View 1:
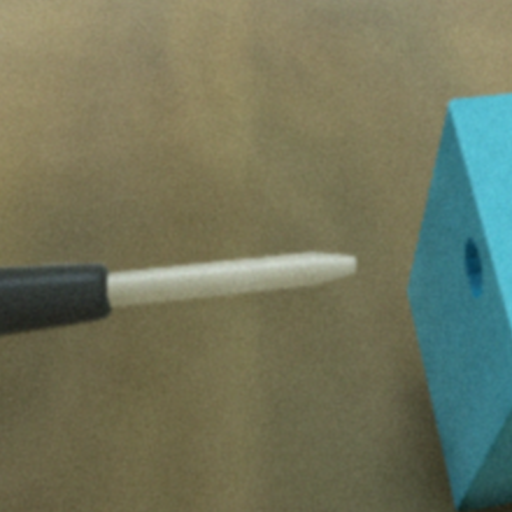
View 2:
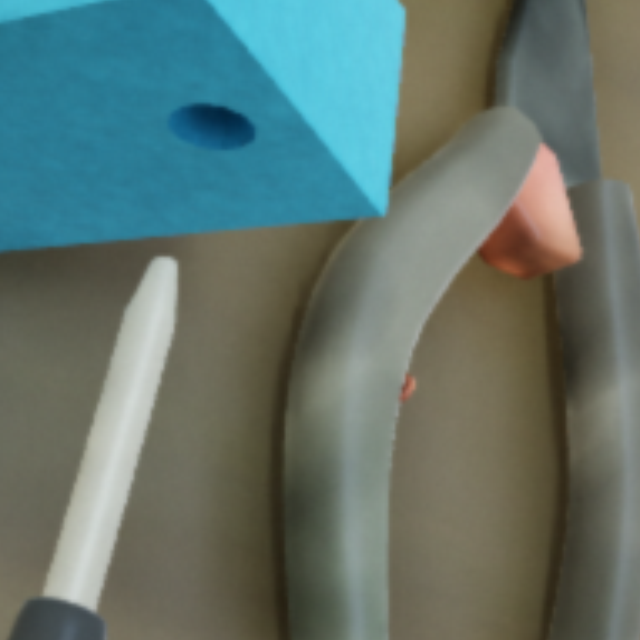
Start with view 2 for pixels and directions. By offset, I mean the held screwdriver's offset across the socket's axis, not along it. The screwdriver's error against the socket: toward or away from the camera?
Toward
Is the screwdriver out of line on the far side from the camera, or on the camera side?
On the camera side, 2.7 mm.
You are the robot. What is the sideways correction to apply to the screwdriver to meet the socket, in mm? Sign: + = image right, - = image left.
+2.1 mm
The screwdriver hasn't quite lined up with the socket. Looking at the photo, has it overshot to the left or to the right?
It has overshot to the left.
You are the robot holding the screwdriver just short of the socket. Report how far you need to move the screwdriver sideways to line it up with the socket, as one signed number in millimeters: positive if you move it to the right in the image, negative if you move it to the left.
+2.1 mm
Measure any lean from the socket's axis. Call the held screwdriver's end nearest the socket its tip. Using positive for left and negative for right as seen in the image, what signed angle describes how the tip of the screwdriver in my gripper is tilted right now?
-5°
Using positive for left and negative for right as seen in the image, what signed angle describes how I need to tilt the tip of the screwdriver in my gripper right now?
5°
